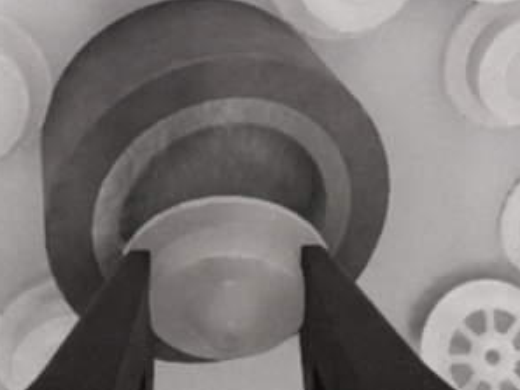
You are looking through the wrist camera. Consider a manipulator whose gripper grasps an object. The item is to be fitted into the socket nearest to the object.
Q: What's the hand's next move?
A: Swing the object's tail end 14.8 deg right and 10.1 deg towards the camera, pivoting on its leading end. Move the object 2.4 mm right and 1.1 mm towards the camera. Then guide it straight in.
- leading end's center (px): (225, 264)
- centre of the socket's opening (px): (225, 219)
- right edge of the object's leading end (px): (327, 244)
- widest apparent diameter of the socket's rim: 214 px
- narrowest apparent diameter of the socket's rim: 178 px
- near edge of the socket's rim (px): (191, 131)
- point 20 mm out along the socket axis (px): (263, 310)
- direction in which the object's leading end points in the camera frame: [-0.02, -0.52, 0.85]
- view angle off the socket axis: 35.9 deg
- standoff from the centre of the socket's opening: 7.9 mm
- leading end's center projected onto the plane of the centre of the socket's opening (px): (212, 231)
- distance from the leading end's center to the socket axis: 2.7 mm
